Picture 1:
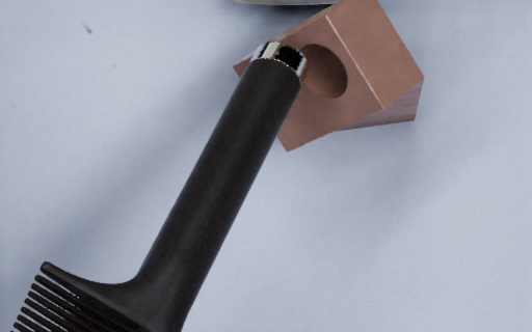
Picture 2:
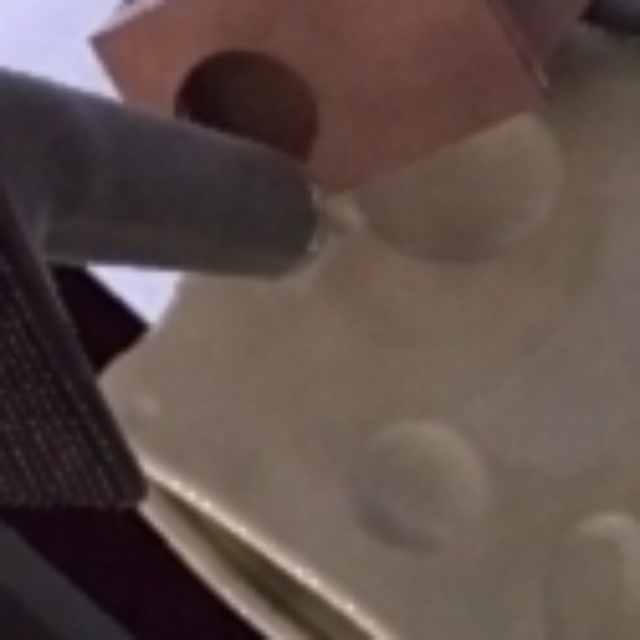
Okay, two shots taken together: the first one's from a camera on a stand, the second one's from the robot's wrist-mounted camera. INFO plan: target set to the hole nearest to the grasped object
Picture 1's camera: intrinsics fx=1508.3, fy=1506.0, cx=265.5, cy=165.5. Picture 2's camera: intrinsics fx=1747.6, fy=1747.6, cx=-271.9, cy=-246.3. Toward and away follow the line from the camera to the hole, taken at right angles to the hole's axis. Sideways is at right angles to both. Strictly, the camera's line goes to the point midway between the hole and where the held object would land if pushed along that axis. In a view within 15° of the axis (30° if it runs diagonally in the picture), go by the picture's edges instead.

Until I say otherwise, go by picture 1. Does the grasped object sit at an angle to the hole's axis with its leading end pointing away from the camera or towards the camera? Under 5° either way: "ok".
ok

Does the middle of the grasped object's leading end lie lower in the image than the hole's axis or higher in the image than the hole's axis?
Higher

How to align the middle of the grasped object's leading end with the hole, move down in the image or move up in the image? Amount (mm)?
11 mm down

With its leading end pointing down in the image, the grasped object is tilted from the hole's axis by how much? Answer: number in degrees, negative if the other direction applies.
-21

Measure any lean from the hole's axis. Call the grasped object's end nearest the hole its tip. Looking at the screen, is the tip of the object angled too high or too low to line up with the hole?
Too high
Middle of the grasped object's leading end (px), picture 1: (283, 58)
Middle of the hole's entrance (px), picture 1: (322, 71)
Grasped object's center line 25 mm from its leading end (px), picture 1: (256, 112)
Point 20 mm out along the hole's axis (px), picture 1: (286, 98)
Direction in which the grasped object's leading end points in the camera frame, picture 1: [0.35, -0.74, 0.57]
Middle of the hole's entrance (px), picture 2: (245, 117)
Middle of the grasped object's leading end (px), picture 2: (266, 214)
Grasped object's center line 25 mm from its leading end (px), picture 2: (208, 205)
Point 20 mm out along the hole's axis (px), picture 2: (231, 149)
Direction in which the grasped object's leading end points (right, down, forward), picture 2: [0.55, 0.26, 0.79]
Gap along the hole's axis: 13 mm
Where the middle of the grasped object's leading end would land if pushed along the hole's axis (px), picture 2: (274, 190)
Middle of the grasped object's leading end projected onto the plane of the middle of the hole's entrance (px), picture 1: (307, 41)

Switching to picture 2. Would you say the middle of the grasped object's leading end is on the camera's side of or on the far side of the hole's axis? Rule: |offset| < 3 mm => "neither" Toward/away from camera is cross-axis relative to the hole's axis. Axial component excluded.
Far side

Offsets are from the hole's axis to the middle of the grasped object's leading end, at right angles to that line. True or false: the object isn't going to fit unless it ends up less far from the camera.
True
